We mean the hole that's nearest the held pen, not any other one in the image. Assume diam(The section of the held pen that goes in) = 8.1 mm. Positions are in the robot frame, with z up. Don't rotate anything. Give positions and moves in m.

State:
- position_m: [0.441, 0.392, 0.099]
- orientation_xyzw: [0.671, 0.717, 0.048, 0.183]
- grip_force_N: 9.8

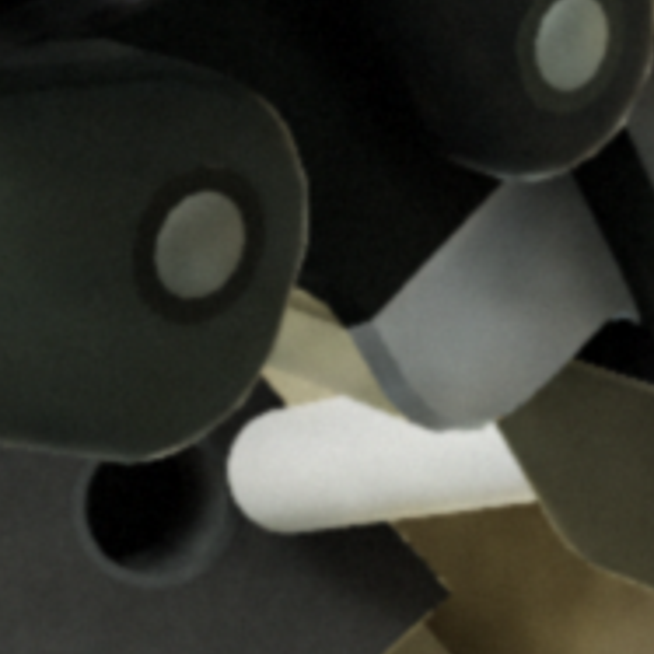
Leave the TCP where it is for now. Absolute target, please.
[0.441, 0.392, 0.099]
